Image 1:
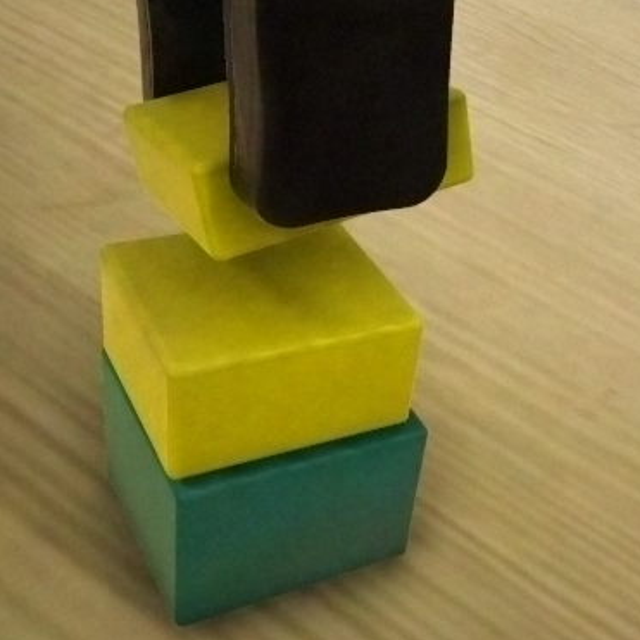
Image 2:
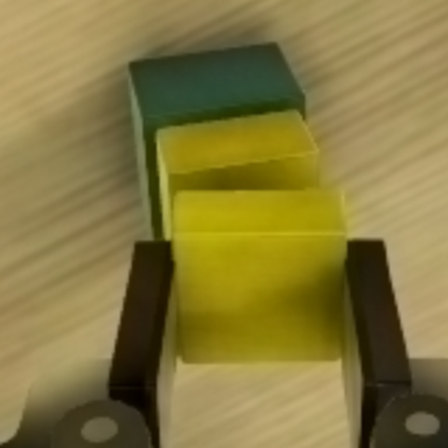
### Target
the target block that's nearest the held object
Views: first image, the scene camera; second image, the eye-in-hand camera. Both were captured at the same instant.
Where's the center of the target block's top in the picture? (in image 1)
(261, 280)

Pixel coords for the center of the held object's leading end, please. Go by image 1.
(304, 187)

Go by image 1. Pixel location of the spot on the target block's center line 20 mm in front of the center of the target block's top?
(270, 133)

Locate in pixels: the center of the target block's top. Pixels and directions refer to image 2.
(248, 237)

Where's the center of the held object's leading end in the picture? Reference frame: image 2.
(260, 254)

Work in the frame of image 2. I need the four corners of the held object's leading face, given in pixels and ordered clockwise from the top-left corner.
(174, 188), (343, 186), (337, 315), (183, 317)

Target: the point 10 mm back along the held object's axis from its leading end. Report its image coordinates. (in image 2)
(259, 299)

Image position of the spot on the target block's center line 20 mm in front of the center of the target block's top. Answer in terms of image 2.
(273, 305)

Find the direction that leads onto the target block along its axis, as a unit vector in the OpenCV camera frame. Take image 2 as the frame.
[-0.26, -0.44, 0.86]

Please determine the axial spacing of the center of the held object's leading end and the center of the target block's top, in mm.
12 mm

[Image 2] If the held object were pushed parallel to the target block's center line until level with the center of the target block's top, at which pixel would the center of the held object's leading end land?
(245, 215)

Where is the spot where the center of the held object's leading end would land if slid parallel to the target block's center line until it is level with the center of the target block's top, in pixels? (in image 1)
(297, 272)

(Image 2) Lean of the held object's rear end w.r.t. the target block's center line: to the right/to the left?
Left

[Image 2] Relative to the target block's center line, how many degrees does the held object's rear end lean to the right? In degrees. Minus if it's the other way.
-15

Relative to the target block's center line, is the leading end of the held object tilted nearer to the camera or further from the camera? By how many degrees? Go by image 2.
Nearer, 7 deg

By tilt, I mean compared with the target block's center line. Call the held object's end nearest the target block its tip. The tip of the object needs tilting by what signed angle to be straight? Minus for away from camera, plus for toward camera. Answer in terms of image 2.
-7°

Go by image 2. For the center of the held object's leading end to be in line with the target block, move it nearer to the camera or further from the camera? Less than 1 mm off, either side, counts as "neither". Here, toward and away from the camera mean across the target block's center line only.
Further

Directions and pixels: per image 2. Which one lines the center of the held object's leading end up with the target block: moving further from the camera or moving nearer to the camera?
Further

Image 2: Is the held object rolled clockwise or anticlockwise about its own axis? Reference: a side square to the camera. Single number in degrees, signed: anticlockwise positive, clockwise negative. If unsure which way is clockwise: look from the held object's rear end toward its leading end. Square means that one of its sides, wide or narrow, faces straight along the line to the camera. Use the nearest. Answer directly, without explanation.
+1
